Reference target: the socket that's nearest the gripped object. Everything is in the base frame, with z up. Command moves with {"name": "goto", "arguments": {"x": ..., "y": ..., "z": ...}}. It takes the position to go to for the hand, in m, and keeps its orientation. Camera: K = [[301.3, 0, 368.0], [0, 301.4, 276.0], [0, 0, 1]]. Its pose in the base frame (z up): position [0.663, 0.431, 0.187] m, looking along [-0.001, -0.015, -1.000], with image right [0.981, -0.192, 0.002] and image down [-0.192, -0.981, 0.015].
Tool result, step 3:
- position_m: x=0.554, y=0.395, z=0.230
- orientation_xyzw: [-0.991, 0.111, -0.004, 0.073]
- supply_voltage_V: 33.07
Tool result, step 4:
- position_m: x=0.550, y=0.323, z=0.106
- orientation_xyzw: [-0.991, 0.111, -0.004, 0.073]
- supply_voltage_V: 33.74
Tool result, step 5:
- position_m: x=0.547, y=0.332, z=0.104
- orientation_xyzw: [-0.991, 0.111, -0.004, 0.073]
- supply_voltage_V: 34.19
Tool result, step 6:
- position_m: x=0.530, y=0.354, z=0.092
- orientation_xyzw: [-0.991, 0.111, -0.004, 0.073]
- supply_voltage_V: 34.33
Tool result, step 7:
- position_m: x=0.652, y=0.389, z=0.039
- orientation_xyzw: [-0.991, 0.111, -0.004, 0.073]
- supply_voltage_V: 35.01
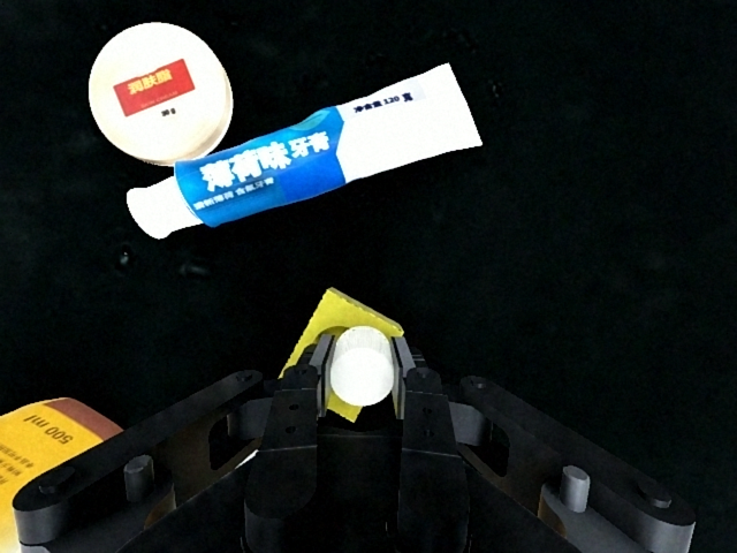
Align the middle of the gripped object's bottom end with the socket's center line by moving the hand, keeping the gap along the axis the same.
{"name": "goto", "arguments": {"x": 0.638, "y": 0.389, "z": 0.039}}
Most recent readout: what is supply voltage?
35.01 V
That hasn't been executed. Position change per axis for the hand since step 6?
x=0.122, y=0.035, z=-0.053
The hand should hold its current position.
{"name": "goto", "arguments": {"x": 0.652, "y": 0.389, "z": 0.039}}
